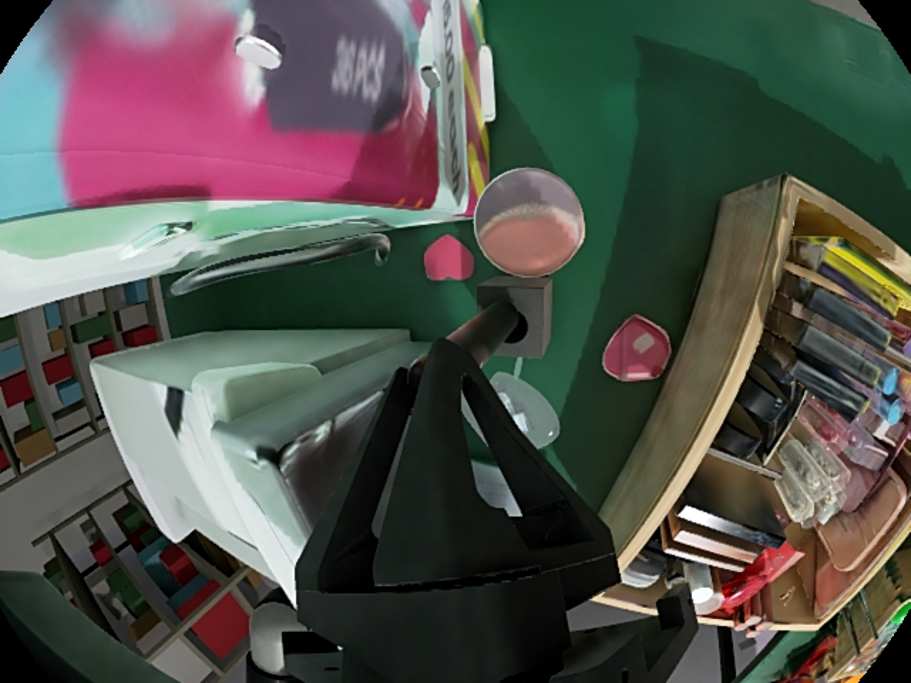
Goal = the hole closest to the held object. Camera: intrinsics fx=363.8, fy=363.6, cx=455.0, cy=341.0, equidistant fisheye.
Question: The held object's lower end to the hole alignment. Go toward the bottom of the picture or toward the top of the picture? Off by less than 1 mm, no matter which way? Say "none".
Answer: Down

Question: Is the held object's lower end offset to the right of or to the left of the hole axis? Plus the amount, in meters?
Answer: 0.004 m left

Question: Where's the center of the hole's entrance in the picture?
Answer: (510, 326)

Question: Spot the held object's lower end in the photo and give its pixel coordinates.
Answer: (503, 316)

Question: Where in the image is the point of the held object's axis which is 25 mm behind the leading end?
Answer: (491, 327)

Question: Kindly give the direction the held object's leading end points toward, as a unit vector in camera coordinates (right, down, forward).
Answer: [0.35, -0.28, 0.89]

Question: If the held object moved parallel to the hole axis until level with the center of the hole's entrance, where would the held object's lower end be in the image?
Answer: (503, 315)

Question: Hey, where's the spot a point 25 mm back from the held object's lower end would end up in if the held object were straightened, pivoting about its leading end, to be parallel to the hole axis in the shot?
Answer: (492, 327)
